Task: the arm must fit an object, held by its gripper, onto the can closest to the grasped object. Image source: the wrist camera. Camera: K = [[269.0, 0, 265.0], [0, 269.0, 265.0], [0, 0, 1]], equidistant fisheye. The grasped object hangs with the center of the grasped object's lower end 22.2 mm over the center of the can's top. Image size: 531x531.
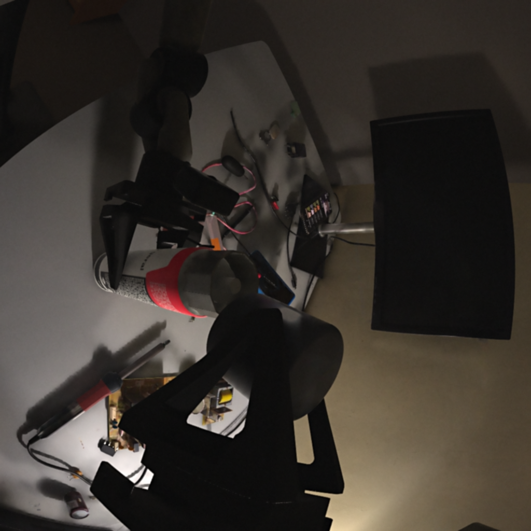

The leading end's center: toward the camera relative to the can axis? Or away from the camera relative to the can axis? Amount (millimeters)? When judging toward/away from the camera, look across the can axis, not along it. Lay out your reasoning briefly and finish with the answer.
Leading end at (246, 337), can at (236, 285)
Gap along the axis ≈ 22.2 mm
Pushed straight on, it lands at (220, 330)
Its miss has a component of 8.9 px toward the camera
Scale that way ≈ 1.08 px/mm
Offset = 8.9 / 1.08 = 8.2 mm
Answer: 8.2 mm toward
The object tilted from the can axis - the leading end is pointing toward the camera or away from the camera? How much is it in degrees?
7° away
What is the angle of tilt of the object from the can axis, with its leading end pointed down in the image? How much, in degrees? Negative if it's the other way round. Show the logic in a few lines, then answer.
Leading end at (246, 337)
50 mm back along its center line: (313, 378)
If it were straight, that would be at (326, 354)
The difference has a component of 23.2 px down in the image
At about 2.07 px/mm, that's 23.2 / 2.07 = 11.2 mm
Its rear end leans asin(11.2 / 50) = 13° that way, so its leading end points up in the image
Answer: -13
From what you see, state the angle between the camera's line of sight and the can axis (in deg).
47
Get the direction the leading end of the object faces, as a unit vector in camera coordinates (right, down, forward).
[-0.67, -0.21, 0.72]
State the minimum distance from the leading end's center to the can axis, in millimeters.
31.4
